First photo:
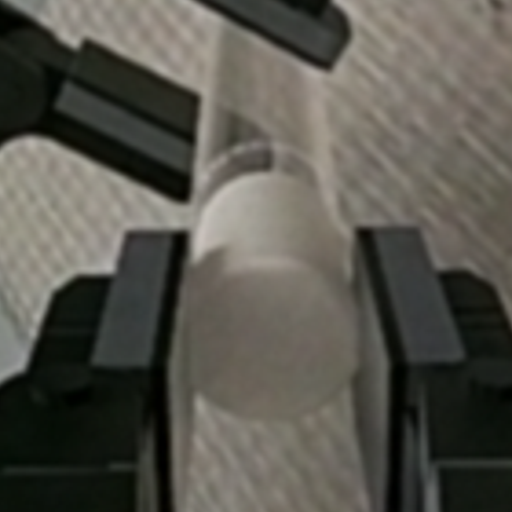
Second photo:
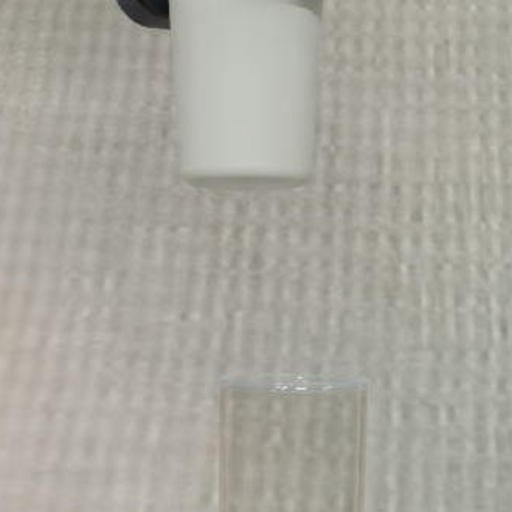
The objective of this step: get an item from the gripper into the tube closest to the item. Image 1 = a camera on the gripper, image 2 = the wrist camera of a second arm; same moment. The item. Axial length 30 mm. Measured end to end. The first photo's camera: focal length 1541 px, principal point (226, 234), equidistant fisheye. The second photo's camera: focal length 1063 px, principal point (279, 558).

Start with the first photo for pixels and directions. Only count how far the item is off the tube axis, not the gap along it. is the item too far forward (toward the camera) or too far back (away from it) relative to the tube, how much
too far forward, 7.2 mm
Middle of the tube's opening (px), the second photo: (293, 377)
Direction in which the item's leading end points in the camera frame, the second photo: [-0.01, 0.97, 0.23]
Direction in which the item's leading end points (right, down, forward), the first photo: [0.01, -0.39, 0.92]
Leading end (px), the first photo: (266, 232)
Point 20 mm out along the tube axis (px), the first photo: (265, 273)
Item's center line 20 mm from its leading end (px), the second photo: (245, 8)

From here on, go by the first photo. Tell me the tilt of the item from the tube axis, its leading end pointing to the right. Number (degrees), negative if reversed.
0
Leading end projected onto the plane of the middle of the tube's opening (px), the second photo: (244, 378)
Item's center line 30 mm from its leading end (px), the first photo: (270, 346)
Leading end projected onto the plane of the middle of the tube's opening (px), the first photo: (265, 161)
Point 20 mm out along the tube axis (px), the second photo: (296, 219)
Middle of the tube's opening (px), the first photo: (264, 211)
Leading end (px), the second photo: (245, 184)

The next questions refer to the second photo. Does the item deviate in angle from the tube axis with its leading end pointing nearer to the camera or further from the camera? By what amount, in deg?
0°

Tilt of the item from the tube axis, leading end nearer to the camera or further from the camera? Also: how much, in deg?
0°
